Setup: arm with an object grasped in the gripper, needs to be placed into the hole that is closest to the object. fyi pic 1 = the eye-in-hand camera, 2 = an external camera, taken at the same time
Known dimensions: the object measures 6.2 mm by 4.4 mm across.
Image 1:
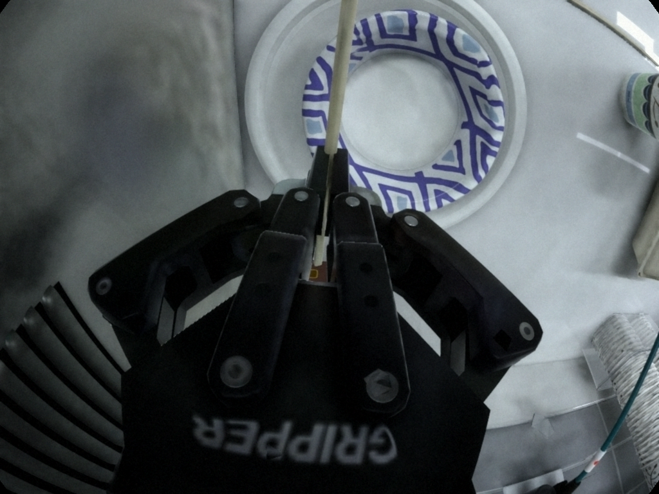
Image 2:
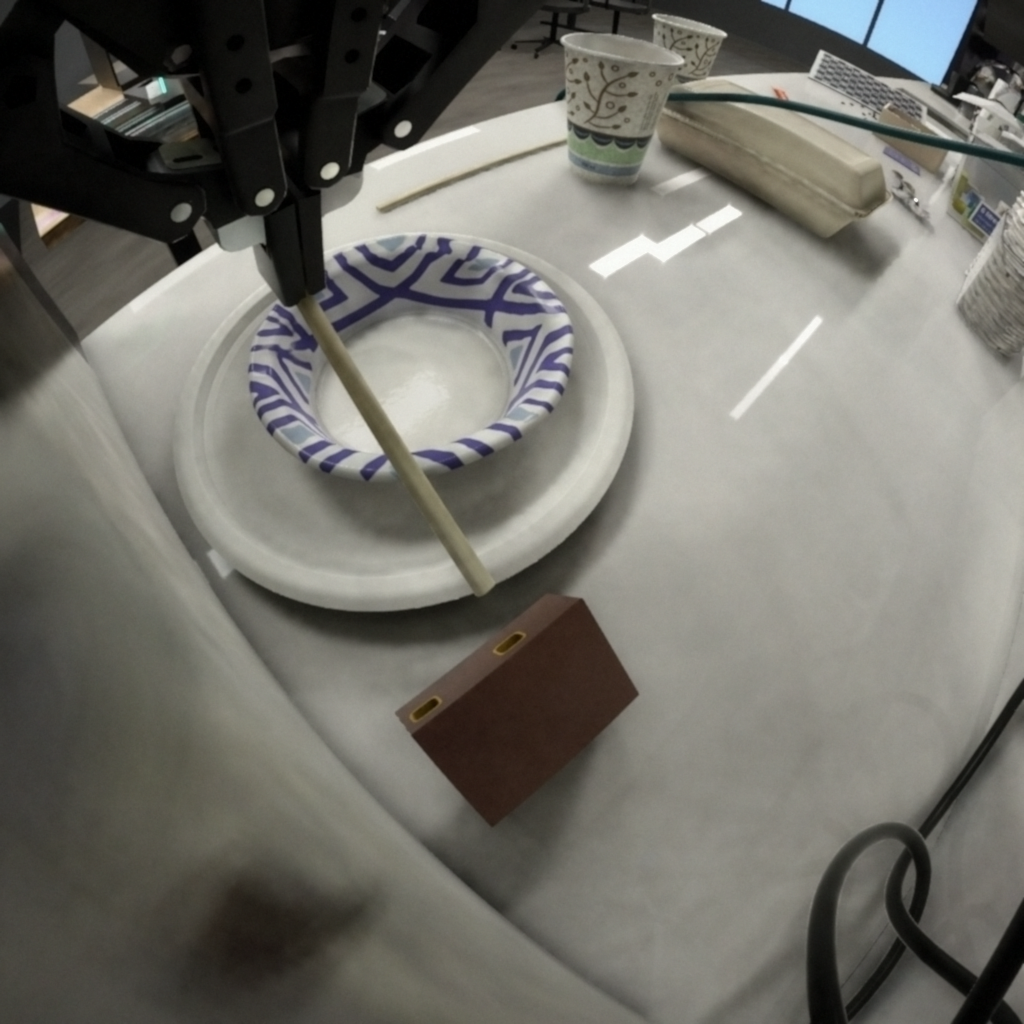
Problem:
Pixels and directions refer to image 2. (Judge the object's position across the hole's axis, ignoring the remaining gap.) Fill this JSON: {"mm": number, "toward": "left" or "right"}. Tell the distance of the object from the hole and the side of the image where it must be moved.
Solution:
{"mm": 2.8, "toward": "left"}
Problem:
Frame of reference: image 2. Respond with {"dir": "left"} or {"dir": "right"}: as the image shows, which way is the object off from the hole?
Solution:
{"dir": "right"}
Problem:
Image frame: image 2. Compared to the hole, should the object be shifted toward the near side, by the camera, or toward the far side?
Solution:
Toward the near side, 4.0 mm.
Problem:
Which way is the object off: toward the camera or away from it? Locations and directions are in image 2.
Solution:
Away from the camera, 4.0 mm.
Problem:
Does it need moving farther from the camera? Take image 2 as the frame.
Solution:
No.
